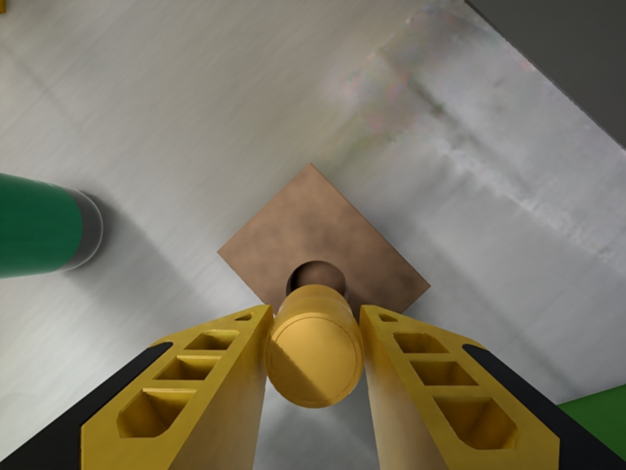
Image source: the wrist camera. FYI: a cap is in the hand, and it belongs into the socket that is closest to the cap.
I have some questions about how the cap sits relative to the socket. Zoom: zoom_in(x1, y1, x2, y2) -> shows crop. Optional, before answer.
zoom_in(210, 230, 360, 380)
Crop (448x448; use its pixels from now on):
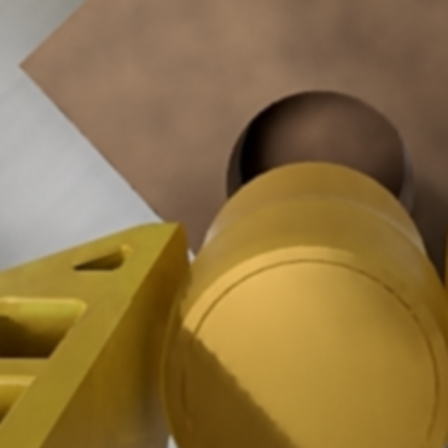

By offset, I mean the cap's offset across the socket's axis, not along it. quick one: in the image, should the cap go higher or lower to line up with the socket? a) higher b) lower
a

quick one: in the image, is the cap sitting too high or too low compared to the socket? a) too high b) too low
b

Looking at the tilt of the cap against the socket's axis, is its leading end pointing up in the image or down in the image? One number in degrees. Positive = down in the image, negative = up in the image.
-1

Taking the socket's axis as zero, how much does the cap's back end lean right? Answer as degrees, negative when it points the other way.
1
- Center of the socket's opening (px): (319, 184)
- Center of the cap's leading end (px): (313, 273)
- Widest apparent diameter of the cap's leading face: 226 px
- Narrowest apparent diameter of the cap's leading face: 222 px
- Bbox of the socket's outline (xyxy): [226, 90, 414, 280]
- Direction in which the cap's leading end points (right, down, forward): [0.02, 0.01, 1.00]

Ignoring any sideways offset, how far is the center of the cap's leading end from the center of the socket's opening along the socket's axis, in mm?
Hard to tell when looking along the axis: probably 26 to 42 mm. A look from the side would help.
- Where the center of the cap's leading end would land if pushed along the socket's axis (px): (318, 216)
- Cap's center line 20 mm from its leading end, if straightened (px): (308, 328)
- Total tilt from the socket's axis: 2°
